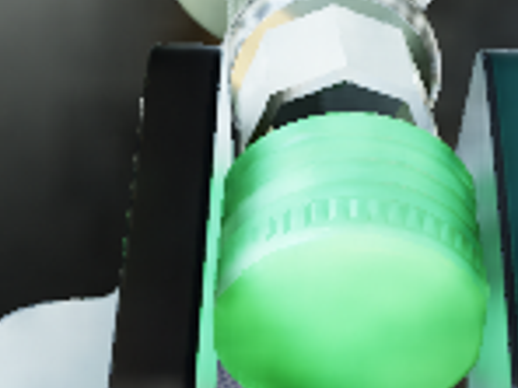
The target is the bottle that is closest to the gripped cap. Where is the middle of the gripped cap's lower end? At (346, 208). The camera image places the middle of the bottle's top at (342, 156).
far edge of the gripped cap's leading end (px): (360, 299)
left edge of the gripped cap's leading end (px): (218, 221)
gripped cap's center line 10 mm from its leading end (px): (349, 281)
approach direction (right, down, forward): [-0.01, -0.57, 0.82]
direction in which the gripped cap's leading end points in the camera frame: [0.04, -0.65, 0.76]
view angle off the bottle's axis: 33°
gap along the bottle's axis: 6.6 mm
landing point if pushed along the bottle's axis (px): (341, 171)
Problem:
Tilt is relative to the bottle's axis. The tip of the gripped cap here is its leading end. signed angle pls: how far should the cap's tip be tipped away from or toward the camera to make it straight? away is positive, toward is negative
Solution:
+5°
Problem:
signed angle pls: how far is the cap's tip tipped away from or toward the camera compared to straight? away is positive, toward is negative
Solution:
-5°
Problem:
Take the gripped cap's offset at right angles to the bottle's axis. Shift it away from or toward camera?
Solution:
Toward
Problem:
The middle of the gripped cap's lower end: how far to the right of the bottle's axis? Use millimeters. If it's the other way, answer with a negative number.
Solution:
-0.3
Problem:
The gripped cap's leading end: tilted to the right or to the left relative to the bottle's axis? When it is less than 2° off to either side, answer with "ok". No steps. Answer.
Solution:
right
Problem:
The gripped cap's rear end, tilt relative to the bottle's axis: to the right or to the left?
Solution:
left
